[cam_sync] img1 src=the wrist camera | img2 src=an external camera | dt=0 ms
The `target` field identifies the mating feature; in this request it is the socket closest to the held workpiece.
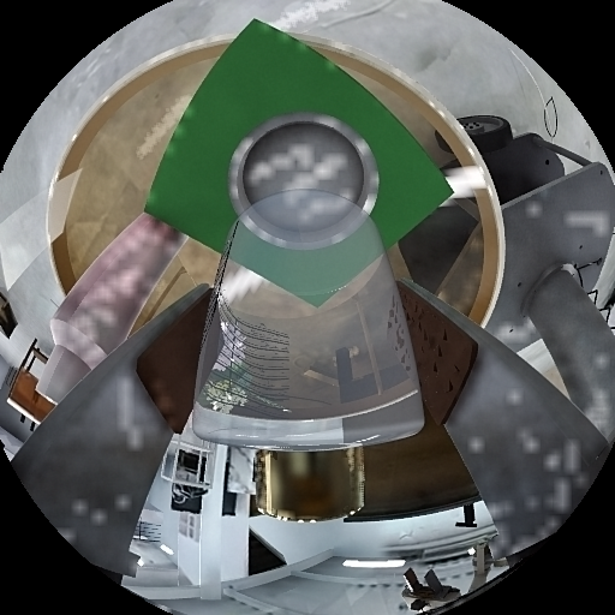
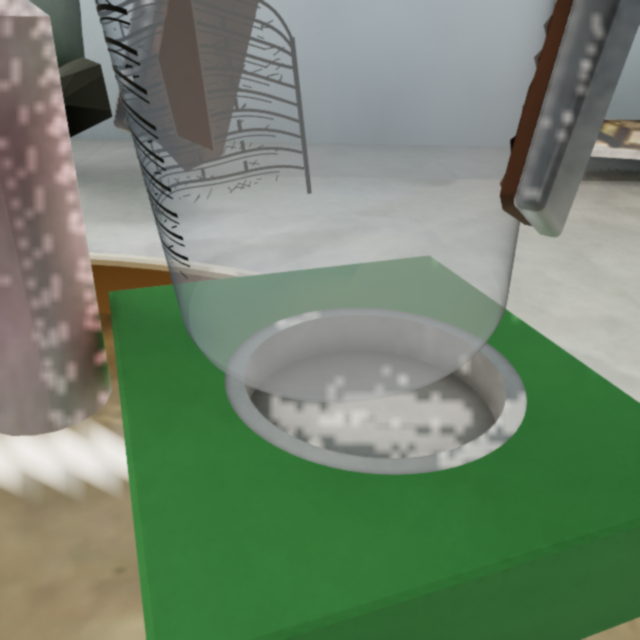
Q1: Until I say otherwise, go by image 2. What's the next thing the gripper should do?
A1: Tilt the held workpiece's rear end 4° right and 12° farther from the camera, pivoting on its leading end. Shift the held workpiece 8.5 mm right and 18.8 mm farther from the camera. Then slide it straight in.
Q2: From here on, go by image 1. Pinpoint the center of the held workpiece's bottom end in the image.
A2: (304, 252)
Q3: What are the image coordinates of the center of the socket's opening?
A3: (302, 186)
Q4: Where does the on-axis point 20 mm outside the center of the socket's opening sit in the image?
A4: (302, 199)
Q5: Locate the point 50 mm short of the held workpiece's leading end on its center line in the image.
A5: (306, 366)
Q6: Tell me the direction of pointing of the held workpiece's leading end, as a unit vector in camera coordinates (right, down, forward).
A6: [-0.03, -0.86, 0.52]
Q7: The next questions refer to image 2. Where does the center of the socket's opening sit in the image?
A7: (373, 372)
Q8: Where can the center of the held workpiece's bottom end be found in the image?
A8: (342, 293)
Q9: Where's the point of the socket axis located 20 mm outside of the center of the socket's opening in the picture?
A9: (378, 304)
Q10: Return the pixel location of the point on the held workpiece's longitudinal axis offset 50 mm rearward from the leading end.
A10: (327, 39)
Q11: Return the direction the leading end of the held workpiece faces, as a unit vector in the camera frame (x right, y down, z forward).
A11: [0.07, 0.78, 0.62]
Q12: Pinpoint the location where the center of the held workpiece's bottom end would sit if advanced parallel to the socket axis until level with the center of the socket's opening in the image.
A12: (336, 412)
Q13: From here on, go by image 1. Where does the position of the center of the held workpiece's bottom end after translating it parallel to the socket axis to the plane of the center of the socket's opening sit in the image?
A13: (304, 222)
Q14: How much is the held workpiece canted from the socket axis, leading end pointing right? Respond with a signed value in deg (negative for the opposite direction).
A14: -1
